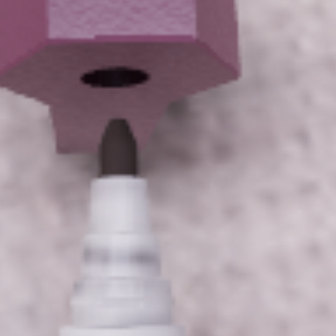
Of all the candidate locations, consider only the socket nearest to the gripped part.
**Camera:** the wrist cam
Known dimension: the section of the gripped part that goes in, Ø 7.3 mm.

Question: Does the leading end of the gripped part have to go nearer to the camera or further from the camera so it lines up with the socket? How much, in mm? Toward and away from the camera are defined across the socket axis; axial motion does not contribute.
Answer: 2.5 mm nearer
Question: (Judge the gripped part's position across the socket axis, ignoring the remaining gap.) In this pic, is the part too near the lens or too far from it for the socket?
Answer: Too far
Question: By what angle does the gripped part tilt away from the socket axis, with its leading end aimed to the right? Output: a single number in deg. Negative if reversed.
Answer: +1
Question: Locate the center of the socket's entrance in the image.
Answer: [115, 78]
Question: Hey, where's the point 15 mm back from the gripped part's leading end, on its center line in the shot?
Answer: [120, 233]
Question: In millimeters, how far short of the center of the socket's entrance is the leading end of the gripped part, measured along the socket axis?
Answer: 4.8 mm
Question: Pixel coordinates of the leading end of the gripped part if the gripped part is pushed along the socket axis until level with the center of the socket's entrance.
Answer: [116, 83]
